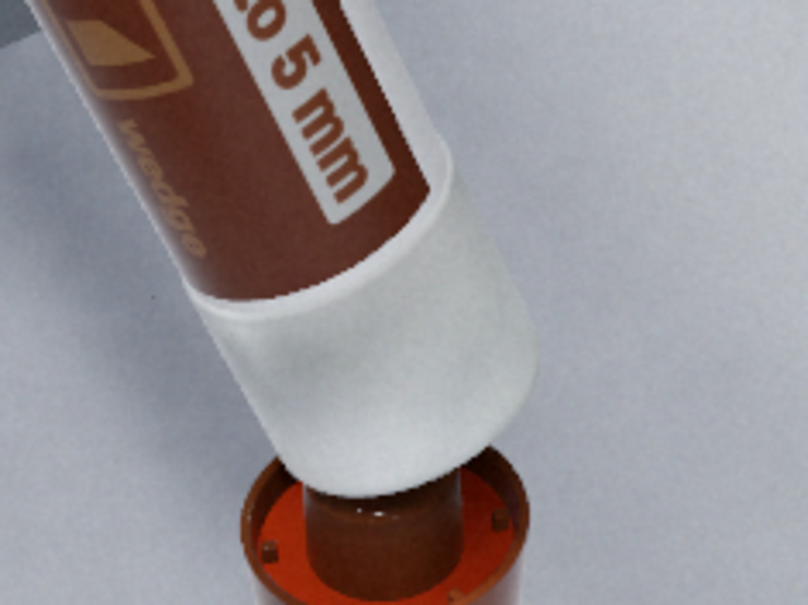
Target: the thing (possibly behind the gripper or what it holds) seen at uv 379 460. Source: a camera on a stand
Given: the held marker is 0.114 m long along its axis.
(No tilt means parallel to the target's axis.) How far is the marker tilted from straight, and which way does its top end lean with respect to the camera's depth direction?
5.1 degrees, top end away from the camera

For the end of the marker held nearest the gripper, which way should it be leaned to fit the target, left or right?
right

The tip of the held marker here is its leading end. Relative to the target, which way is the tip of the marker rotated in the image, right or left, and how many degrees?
Right, 18.9 degrees

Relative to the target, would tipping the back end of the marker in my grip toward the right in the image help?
Yes

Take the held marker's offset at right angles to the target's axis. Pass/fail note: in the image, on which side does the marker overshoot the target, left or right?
Right

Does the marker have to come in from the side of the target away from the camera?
Yes
